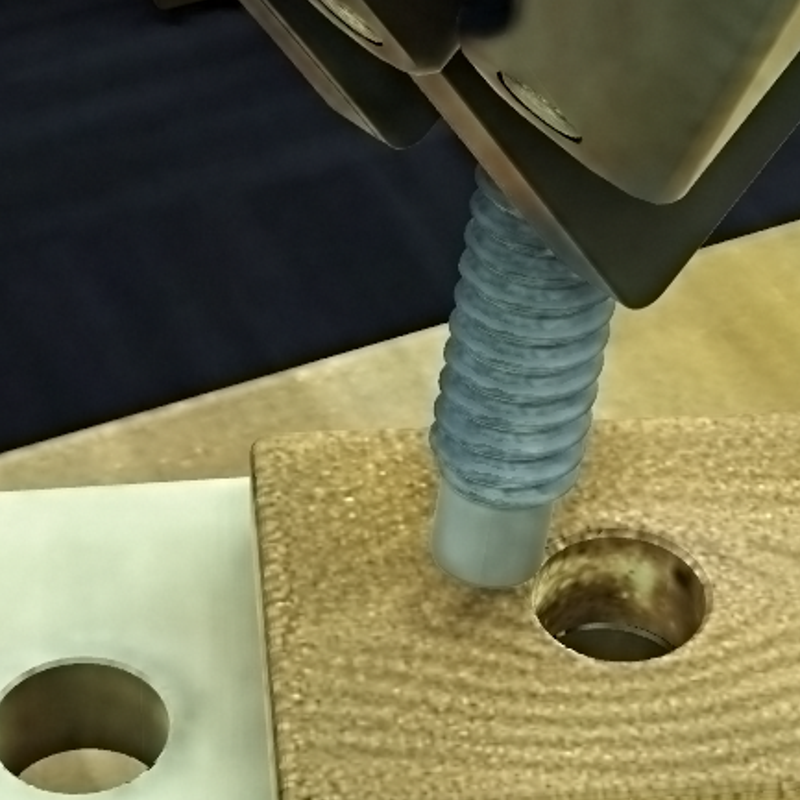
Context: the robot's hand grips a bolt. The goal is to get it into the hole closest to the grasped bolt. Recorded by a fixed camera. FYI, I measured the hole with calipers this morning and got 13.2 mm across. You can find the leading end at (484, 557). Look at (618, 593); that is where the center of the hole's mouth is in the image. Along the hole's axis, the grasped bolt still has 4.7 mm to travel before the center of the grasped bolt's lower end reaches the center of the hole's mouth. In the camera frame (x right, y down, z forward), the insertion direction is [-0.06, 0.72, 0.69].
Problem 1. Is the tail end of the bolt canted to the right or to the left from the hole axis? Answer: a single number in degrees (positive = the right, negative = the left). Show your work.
Leading end at (484, 557)
20 mm back along its center line: (528, 330)
If it were straight, that would be at (496, 353)
The difference has a component of 30.0 px to the right
At about 14.33 px/mm, that's 30.0 / 14.33 = 2.1 mm
Its tail end leans asin(2.1 / 20) = 6° that way, so its leading end points to the left
Answer: +6
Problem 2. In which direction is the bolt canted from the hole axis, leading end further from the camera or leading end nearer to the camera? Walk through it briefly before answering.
If it were straight, the bolt would be seen about 45° from end-on
It's seen about 54° from end-on
Its tail end leans 54 - 45 = 9° further from the camera, so its leading end points nearer to the camera
Answer: Nearer
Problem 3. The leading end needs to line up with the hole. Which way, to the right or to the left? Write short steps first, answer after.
Leading end at (484, 557), hole at (618, 593)
Gap along the axis ≈ 4.7 mm
Pushed straight in, it lands at (482, 602)
Its miss has a component of 135.5 px to the left
Scale that way ≈ 13.4 px/mm
Offset = 135.5 / 13.4 = 10.1 mm
Answer: Right
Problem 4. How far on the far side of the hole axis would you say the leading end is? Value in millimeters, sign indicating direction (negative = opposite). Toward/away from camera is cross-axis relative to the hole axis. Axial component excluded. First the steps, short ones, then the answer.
Leading end at (484, 557), hole at (618, 593)
Gap along the axis ≈ 4.7 mm
Pushed straight in, it lands at (482, 602)
Its miss has a component of 19.3 px nearer to the camera
Scale that way ≈ 9.53 px/mm
Offset = 19.3 / 9.53 = 2.0 mm
Answer: -2.0
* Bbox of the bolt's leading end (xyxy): [427, 523, 541, 592]
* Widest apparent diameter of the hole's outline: 175 px
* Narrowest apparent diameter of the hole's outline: 124 px
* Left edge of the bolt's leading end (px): (428, 548)
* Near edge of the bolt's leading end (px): (482, 591)
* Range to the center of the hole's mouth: 25.6 cm
